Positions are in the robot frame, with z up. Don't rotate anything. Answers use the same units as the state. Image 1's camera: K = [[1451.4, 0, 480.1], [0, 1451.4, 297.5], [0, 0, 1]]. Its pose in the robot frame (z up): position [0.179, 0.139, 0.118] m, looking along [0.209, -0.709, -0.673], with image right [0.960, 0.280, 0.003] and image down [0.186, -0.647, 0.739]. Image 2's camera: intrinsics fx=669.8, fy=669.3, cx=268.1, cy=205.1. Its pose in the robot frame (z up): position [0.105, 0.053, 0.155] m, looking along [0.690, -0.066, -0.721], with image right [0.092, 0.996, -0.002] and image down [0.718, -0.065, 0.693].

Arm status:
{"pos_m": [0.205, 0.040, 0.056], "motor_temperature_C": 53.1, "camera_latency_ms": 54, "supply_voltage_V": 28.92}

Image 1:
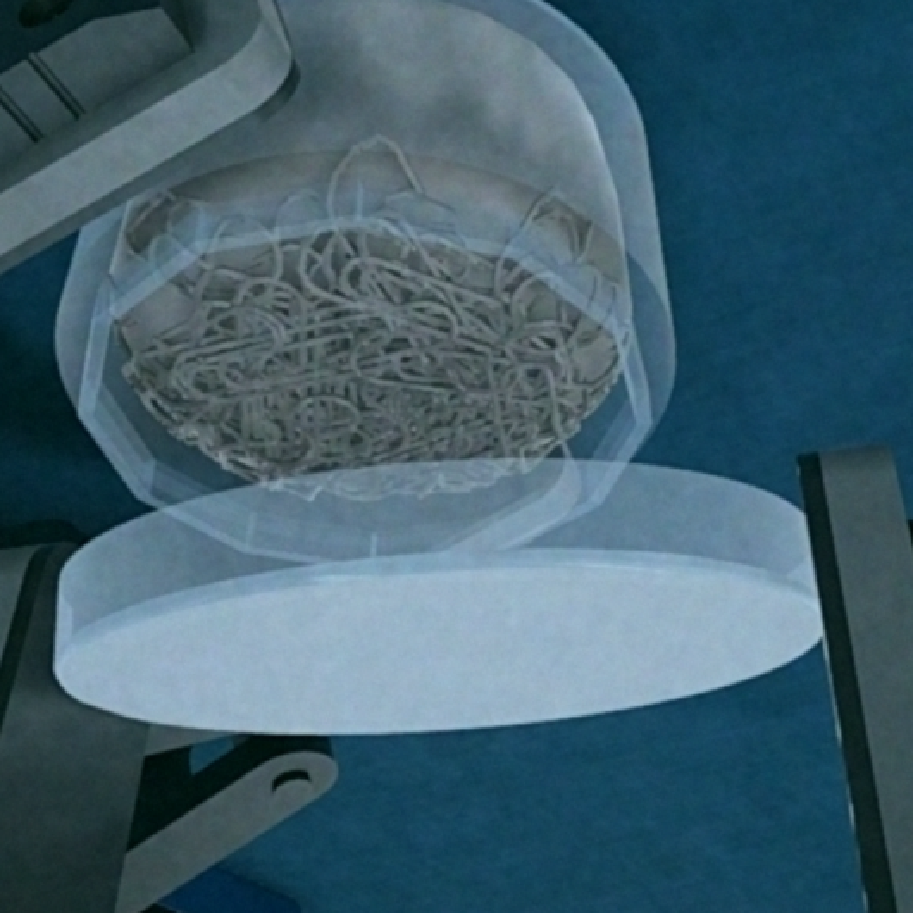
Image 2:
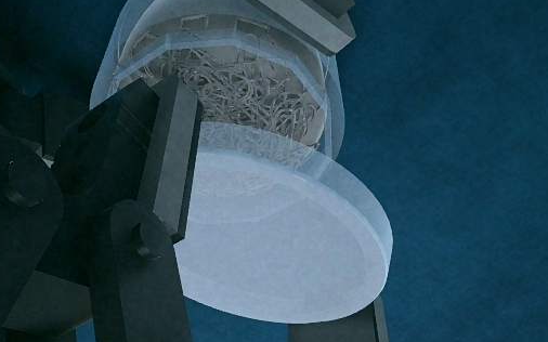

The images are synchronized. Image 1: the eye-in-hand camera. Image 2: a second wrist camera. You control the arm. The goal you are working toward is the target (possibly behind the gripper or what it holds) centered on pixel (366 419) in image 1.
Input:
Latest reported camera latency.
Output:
54 ms
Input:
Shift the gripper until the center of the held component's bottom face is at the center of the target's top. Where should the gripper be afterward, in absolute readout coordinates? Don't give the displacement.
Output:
[0.199, 0.033, 0.035]
